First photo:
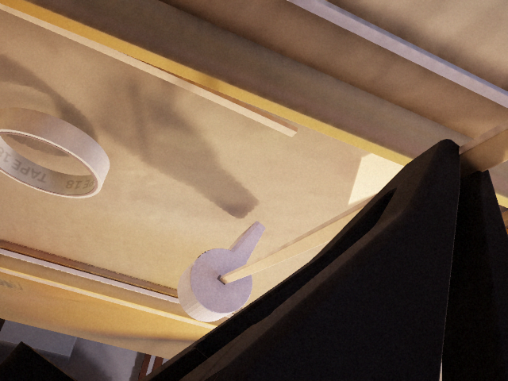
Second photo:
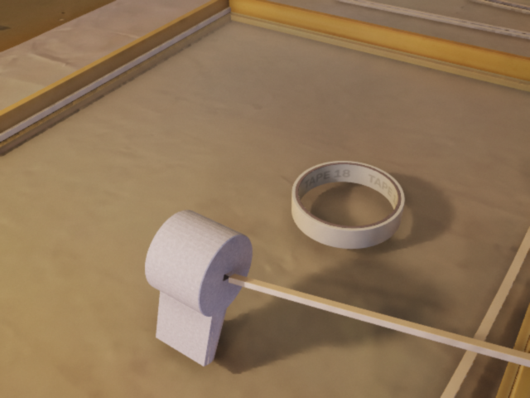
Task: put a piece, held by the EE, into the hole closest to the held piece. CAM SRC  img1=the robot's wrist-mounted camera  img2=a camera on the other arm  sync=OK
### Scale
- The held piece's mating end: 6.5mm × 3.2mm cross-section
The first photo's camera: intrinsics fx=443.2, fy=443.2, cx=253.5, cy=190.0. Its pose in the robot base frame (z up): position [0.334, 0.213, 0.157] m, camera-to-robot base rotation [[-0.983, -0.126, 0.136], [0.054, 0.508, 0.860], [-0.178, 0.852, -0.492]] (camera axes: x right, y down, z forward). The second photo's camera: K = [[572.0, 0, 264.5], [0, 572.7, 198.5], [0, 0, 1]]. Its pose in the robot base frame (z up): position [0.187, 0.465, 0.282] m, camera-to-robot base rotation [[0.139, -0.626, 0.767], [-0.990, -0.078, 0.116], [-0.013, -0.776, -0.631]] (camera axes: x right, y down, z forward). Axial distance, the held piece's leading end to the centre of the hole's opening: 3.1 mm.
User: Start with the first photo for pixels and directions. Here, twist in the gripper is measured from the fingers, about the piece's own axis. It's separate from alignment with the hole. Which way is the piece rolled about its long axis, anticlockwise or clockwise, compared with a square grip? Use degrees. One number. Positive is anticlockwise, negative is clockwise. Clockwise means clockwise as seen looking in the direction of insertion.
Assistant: 0
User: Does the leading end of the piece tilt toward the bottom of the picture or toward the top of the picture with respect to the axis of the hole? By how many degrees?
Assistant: 8° up
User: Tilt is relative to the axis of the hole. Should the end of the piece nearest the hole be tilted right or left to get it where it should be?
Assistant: left
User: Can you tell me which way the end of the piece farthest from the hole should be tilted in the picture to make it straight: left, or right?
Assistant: Right
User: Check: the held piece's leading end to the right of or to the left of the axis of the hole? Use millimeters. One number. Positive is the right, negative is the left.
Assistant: 0
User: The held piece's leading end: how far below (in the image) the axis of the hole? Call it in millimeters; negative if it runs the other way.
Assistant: 1
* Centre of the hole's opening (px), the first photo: (222, 279)
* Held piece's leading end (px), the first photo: (223, 279)
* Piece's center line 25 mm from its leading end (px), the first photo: (231, 275)
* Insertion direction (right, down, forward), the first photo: [-0.38, 0.40, 0.83]
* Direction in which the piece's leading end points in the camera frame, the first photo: [-0.26, 0.28, 0.92]
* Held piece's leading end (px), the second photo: (231, 278)
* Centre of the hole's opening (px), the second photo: (227, 276)
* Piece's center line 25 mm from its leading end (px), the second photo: (272, 289)
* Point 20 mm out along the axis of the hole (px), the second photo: (258, 291)
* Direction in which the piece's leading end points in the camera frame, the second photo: [-0.86, -0.16, 0.48]
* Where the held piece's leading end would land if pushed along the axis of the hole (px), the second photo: (226, 275)
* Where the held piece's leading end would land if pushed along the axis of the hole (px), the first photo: (222, 280)
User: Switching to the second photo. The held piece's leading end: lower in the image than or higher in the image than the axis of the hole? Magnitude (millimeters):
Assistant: 0 mm
